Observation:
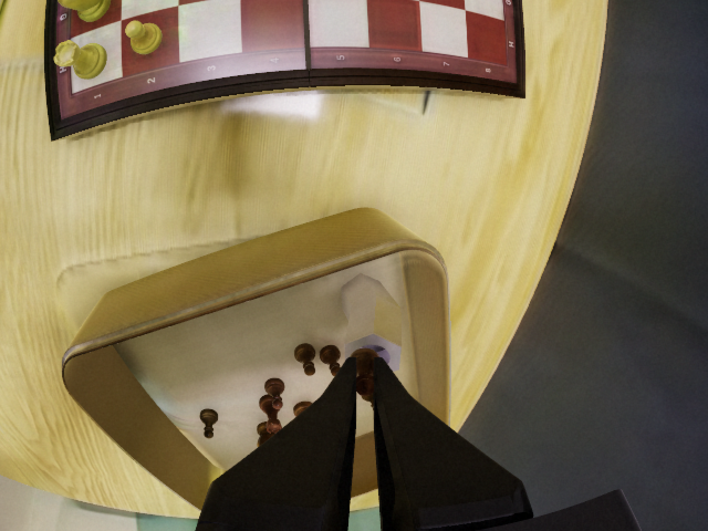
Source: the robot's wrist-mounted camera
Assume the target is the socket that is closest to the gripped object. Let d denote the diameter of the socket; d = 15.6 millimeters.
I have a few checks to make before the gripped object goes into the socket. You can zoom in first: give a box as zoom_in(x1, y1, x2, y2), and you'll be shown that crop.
zoom_in(290, 280, 420, 410)
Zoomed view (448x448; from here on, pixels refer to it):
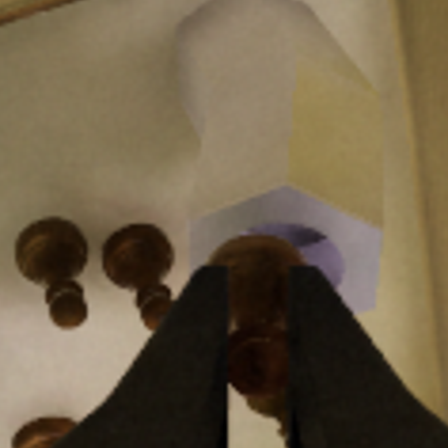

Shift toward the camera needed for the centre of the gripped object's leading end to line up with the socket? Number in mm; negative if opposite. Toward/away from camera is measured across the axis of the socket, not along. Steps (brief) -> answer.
Leading end at (256, 279), socket at (283, 267)
Gap along the axis ≈ 10.5 mm
Pushed straight in, it lands at (263, 220)
Its miss has a component of 44.7 px toward the camera
Scale that way ≈ 5.74 px/mm
Offset = 44.7 / 5.74 = 7.8 mm
Answer: -7.8

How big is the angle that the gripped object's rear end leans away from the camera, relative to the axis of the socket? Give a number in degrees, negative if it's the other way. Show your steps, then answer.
Leading end at (256, 279)
20 mm back along its center line: (256, 383)
If it were straight, that would be at (241, 411)
The difference has a component of 25.5 px toward the camera
At about 6.0 px/mm, that's 25.5 / 6.0 = 4.2 mm
Its rear end leans asin(4.2 / 20) = 12° that way, so its leading end points away from the camera
Answer: -12

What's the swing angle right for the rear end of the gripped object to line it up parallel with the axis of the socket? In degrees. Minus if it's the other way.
-4
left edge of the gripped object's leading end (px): (200, 275)
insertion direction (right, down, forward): [0.11, -0.47, 0.88]
